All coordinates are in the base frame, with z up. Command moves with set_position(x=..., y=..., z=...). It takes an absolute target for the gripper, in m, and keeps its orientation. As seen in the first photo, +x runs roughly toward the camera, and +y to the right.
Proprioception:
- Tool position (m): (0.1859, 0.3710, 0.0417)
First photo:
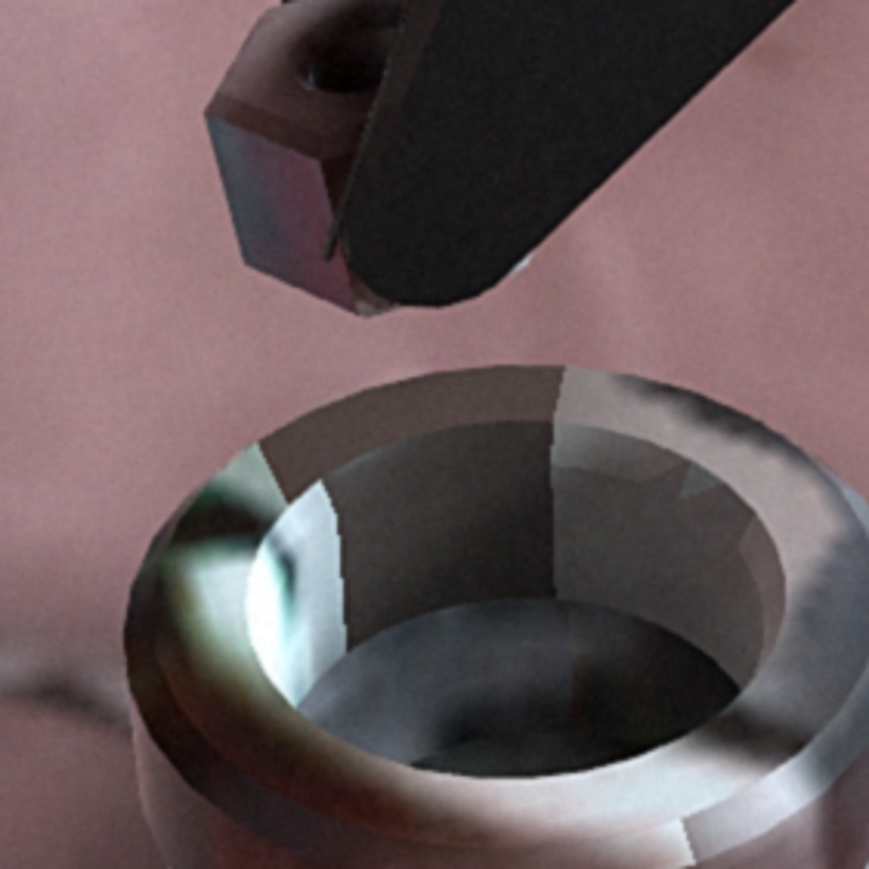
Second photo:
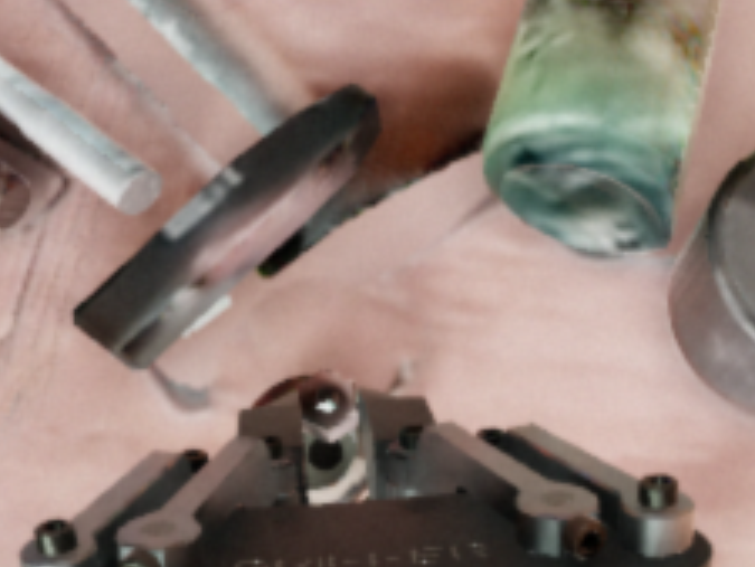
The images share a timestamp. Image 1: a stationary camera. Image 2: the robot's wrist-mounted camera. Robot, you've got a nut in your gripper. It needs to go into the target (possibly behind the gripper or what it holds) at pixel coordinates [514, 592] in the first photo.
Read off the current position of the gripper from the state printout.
(0.1859, 0.3710, 0.0417)
